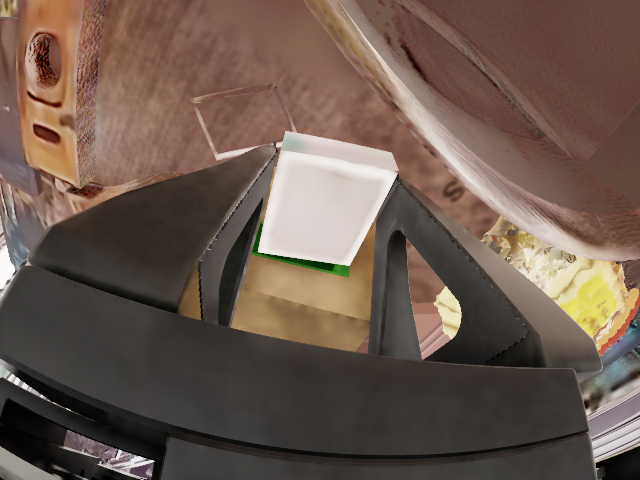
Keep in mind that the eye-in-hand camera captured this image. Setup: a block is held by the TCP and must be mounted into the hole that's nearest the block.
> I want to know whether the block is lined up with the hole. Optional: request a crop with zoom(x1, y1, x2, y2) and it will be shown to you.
zoom(180, 140, 410, 370)
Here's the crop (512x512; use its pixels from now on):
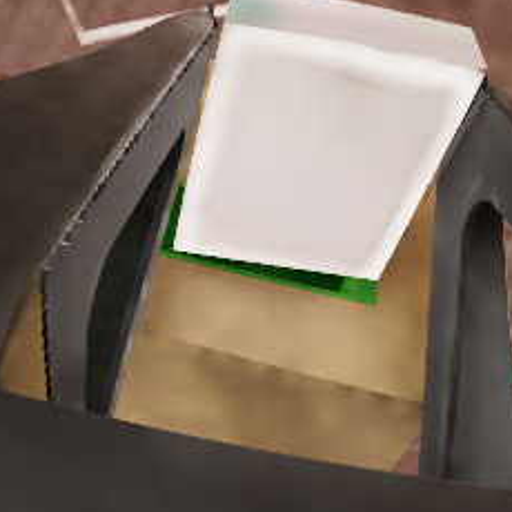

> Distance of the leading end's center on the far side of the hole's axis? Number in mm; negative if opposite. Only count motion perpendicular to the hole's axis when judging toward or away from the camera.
0

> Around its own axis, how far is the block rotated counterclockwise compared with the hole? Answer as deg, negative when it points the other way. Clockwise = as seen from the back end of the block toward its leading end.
6

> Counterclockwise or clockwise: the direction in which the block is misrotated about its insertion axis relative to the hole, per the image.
counterclockwise

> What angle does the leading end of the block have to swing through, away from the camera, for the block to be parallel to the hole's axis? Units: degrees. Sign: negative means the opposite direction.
-3

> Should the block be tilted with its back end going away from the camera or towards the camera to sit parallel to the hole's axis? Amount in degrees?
3° away

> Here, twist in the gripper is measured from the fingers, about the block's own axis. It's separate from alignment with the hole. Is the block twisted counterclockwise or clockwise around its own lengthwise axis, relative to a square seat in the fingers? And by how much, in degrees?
1° counterclockwise

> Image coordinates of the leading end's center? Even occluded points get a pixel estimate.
(278, 239)

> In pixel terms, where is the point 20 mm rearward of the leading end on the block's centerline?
(310, 152)

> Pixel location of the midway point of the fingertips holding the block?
(336, 82)

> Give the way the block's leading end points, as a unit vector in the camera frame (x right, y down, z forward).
[-0.27, 0.68, 0.68]

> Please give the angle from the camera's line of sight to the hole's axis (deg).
48

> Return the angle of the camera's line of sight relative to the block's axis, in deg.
45

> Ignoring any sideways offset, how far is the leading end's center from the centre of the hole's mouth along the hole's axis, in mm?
2 mm

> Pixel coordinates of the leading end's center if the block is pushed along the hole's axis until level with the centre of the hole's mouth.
(275, 248)

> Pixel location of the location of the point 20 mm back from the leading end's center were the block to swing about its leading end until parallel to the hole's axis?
(311, 148)

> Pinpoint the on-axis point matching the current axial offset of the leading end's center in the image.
(260, 233)
